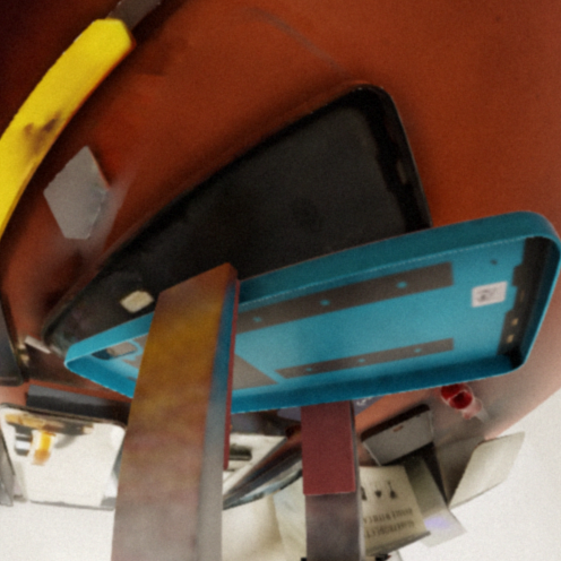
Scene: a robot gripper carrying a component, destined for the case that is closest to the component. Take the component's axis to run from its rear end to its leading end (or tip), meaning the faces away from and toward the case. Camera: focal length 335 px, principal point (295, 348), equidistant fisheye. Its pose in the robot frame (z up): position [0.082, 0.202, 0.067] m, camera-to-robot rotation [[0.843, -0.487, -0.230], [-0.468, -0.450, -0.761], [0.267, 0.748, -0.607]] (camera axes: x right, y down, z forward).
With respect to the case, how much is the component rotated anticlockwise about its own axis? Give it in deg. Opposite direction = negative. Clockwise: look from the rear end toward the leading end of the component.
-1

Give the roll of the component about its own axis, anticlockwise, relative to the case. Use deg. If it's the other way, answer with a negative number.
-1

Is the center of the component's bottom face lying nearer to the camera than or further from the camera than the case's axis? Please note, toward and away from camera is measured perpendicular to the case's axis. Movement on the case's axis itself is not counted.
further

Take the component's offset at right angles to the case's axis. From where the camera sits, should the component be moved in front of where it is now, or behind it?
in front

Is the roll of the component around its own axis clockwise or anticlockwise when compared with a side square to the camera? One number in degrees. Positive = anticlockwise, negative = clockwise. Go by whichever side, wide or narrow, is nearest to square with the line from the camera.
+29

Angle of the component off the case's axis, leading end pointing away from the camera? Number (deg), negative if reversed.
-11

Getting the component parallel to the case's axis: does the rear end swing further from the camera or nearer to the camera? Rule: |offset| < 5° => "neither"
nearer

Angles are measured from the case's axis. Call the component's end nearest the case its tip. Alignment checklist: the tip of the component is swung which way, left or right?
right

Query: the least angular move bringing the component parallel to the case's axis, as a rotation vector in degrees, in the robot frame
[-3, 21, 0]

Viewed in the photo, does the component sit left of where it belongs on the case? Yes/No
No

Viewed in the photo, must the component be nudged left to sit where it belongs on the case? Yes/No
Yes

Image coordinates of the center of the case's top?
(230, 281)

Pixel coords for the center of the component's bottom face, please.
(281, 348)

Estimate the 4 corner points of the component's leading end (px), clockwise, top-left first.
(63, 345), (551, 200), (516, 350), (182, 402)

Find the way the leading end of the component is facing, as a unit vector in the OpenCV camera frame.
[0.02, -0.90, 0.45]

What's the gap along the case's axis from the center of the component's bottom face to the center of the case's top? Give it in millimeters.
33.8 mm

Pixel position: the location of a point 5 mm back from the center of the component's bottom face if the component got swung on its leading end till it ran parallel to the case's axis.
(284, 359)

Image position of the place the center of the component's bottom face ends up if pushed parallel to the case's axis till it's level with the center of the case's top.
(261, 285)
